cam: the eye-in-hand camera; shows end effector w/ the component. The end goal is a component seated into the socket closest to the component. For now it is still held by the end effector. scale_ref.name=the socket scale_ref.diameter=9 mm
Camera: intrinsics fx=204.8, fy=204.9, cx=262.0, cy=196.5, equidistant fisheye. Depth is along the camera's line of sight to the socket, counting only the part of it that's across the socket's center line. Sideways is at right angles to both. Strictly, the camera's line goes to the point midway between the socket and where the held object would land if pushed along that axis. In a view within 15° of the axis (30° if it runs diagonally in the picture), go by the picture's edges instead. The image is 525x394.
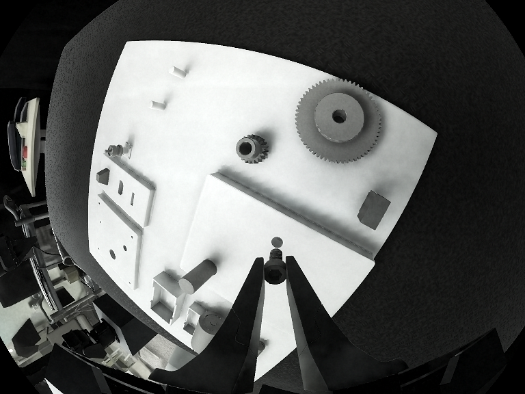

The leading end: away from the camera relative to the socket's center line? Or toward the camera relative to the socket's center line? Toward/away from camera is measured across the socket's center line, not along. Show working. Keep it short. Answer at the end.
Leading end at [276, 253], socket at [277, 242]
Gap along the axis ≈ 22.4 mm
Pushed straight in, it lands at [283, 241]
Its miss has a component of 4.2 px toward the camera
Scale that way ≈ 1.19 px/mm
Offset = 4.2 / 1.19 = 3.5 mm
So: toward
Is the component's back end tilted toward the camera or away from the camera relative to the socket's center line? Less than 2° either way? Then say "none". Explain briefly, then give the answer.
Leading end at [276, 253]
20 mm back along its center line: [275, 267]
If it were straight, that would be at [267, 268]
The difference has a component of 4.0 px toward the camera
At about 1.46 px/mm, that's 4.0 / 1.46 = 2.7 mm
Its back end leans asin(2.7 / 20) = 8° that way, so its leading end points away from the camera
So: toward
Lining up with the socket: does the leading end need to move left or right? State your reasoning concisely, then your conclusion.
Leading end at [276, 253], socket at [277, 242]
Gap along the axis ≈ 22.4 mm
Pushed straight in, it lands at [283, 241]
Its miss has a component of 4.7 px right
Scale that way ≈ 1.31 px/mm
Offset = 4.7 / 1.31 = 3.6 mm
So: left
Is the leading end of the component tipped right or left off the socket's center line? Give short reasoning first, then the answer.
Leading end at [276, 253]
20 mm back along its center line: [275, 267]
If it were straight, that would be at [267, 268]
The difference has a component of 6.6 px right
At about 1.75 px/mm, that's 6.6 / 1.75 = 3.8 mm
Its back end leans asin(3.8 / 20) = 11° that way, so its leading end points left
So: left
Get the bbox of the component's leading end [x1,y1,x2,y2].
[269, 248, 282, 259]
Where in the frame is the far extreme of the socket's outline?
[274, 246]
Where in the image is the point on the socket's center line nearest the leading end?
[268, 254]
